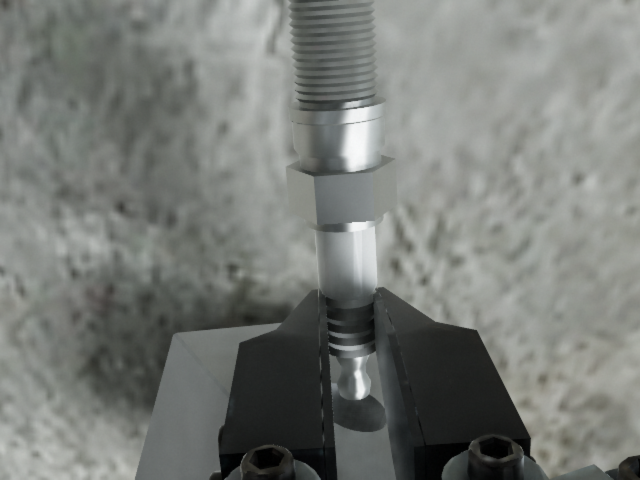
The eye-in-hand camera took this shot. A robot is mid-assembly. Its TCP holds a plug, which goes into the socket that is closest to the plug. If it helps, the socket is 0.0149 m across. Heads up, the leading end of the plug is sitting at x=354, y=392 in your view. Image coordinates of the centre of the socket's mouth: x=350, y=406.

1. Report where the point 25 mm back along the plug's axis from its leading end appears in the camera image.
x=347, y=268
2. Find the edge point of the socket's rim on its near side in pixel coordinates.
x=343, y=427
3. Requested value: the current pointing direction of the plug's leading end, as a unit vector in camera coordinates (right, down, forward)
[0.07, 0.94, 0.33]
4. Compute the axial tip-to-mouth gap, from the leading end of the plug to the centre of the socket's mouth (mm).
3.6
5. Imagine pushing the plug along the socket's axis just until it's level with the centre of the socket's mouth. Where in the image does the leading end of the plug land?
x=348, y=407
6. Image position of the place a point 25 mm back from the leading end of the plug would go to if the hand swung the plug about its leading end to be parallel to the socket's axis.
x=398, y=274
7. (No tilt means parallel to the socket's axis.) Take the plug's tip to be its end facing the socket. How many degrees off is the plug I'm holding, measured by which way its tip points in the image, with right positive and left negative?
21°
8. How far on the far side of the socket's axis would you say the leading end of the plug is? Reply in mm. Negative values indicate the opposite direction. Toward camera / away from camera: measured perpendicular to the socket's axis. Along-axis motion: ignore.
-0.7
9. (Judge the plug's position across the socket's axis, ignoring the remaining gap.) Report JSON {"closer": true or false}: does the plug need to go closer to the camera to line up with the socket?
{"closer": false}
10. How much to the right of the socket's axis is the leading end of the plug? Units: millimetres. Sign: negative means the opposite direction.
-0.3
